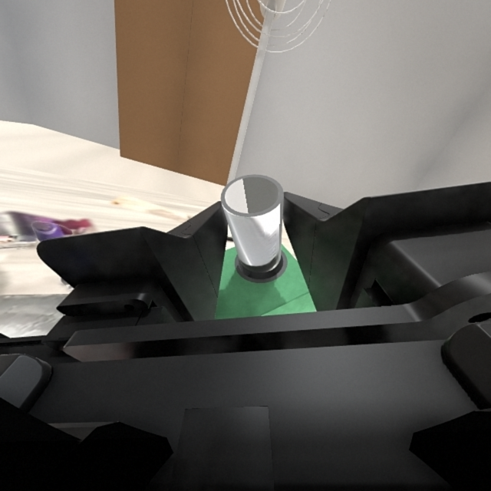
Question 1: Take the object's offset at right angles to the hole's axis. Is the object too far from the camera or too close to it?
Too close to the camera, by 3.0 mm.
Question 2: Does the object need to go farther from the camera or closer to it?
Farther from the camera, by 3.0 mm.
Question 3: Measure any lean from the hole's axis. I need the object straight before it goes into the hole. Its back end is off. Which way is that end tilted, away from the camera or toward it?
Toward the camera.
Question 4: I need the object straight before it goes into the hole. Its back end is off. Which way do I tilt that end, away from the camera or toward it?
Away from the camera.
